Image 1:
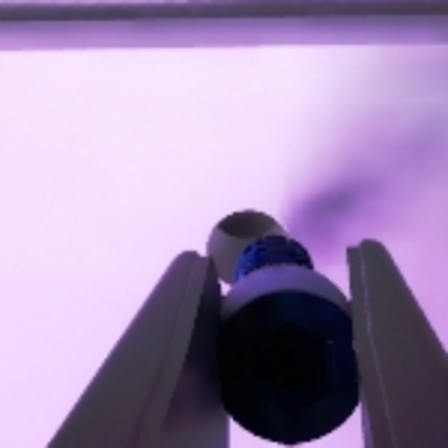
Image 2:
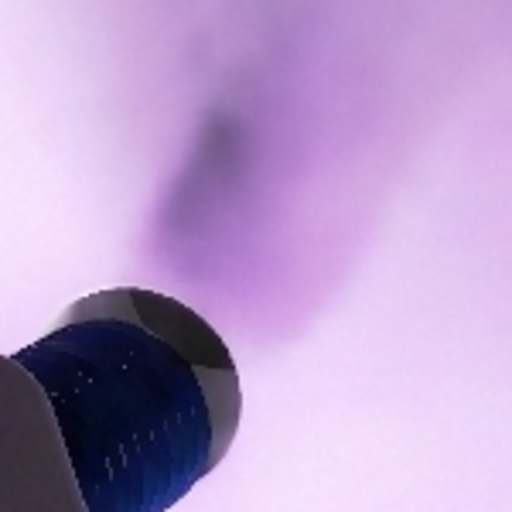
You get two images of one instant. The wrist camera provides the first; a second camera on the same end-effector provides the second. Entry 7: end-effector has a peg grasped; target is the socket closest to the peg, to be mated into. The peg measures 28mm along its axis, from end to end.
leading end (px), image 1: [274, 272]
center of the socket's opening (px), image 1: [248, 250]
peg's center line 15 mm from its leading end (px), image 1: [281, 317]
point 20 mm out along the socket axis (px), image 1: [256, 340]
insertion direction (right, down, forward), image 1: [0.01, -0.18, 0.98]
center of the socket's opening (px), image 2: [133, 392]
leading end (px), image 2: [115, 417]
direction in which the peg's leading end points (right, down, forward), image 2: [0.46, -0.27, 0.85]
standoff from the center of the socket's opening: 7 mm
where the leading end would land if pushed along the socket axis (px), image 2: [167, 349]
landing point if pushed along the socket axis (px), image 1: [271, 244]

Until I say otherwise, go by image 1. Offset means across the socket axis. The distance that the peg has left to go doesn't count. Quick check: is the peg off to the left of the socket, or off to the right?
It's off to the right.

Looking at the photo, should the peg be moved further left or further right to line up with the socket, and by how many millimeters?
Further left, 2 mm

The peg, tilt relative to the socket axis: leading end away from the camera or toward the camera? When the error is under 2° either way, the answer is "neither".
away

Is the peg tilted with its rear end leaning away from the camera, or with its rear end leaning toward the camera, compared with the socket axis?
toward

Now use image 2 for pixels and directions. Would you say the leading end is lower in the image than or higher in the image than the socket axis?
higher

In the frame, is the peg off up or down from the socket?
up
